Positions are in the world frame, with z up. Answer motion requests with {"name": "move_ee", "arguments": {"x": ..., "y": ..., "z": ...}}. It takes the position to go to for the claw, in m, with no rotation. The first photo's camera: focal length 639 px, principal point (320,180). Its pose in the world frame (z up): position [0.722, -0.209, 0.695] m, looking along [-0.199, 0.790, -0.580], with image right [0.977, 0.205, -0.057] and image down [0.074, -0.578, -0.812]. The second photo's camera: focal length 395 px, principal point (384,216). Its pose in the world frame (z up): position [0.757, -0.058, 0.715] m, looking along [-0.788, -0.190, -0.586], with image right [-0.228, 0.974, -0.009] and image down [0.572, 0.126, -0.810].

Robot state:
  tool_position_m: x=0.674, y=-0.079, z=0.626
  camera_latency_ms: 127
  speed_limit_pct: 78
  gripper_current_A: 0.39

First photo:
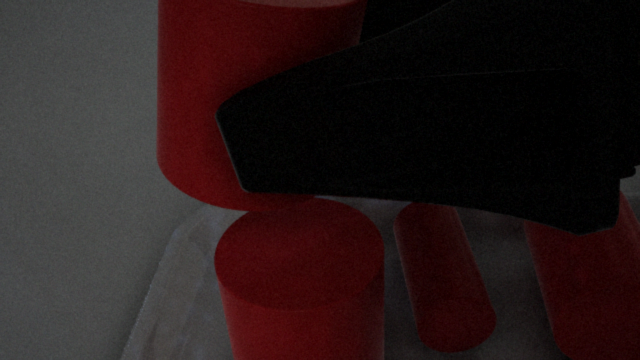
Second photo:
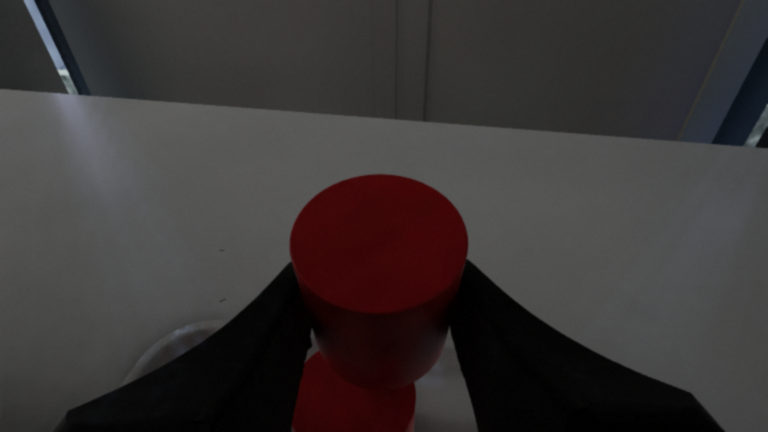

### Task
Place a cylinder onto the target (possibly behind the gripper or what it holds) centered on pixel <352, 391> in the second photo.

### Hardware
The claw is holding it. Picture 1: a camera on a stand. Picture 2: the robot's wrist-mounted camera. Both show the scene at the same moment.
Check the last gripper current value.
0.39 A
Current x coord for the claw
0.674
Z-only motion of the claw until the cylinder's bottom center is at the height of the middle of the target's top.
{"name": "move_ee", "arguments": {"x": 0.674, "y": -0.079, "z": 0.604}}
